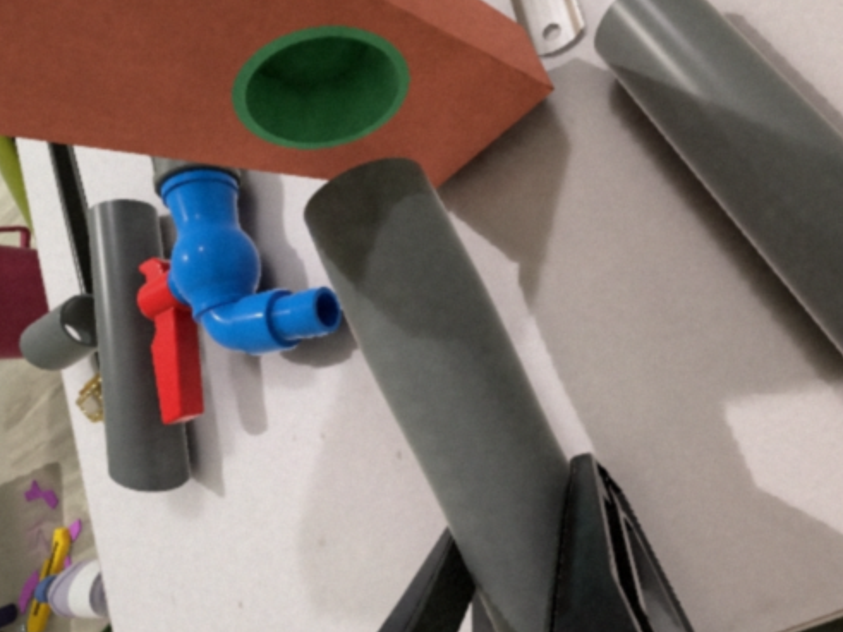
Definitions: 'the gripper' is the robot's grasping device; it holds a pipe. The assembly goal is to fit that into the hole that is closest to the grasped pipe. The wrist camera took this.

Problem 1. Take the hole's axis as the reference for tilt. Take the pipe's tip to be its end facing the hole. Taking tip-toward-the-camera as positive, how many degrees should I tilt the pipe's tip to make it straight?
-2.6 degrees
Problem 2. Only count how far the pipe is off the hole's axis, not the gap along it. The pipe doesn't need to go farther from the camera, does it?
No, it doesn't.
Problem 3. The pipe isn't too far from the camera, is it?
Yes, it is.
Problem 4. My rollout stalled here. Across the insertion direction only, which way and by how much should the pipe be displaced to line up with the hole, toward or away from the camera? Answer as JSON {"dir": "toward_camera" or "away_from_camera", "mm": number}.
{"dir": "toward_camera", "mm": 15.5}
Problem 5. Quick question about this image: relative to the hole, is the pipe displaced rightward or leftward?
It's displaced rightward.
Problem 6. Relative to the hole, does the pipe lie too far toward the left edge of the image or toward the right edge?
It lies too far toward the right edge.
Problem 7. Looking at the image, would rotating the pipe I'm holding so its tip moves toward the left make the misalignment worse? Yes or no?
Yes
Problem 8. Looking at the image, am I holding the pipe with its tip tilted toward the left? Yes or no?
Yes
